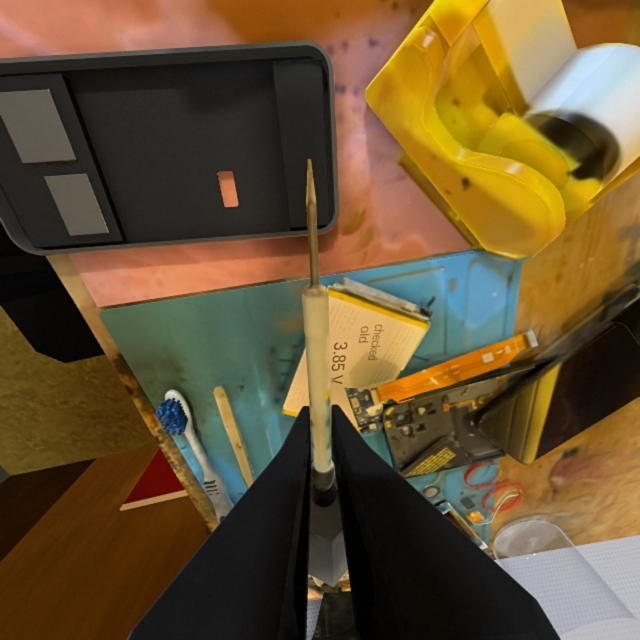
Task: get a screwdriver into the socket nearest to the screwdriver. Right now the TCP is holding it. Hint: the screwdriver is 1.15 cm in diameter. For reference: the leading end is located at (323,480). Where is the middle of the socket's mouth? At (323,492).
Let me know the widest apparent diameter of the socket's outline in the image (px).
28 px
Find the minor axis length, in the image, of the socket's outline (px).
26 px
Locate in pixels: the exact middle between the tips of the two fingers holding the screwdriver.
(320,415)
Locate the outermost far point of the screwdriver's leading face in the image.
(322,470)
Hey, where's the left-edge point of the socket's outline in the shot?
(310,493)
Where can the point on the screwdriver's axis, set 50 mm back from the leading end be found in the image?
(319,405)
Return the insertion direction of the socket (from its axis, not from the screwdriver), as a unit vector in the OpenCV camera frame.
[0.04, 0.93, 0.36]
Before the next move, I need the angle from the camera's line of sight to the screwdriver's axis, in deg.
30°
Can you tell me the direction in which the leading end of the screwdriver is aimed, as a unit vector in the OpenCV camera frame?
[0.03, 0.90, 0.43]
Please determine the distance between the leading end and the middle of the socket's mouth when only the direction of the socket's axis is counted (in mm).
26 mm
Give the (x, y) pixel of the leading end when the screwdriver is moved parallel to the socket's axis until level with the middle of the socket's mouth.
(325,513)
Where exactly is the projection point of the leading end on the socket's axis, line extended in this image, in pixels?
(322,460)
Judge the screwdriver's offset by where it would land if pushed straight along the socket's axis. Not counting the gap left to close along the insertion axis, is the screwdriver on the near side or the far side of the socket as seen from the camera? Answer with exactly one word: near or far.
near
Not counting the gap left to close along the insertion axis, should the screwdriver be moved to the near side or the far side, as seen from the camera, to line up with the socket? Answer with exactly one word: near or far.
far
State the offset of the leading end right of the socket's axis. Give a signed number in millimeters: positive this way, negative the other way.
0
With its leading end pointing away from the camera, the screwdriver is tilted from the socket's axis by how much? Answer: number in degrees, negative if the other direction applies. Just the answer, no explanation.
4
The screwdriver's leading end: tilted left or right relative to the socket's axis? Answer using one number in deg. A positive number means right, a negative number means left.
0
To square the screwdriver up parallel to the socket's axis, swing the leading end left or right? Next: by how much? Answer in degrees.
0°
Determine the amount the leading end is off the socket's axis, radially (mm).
11 mm
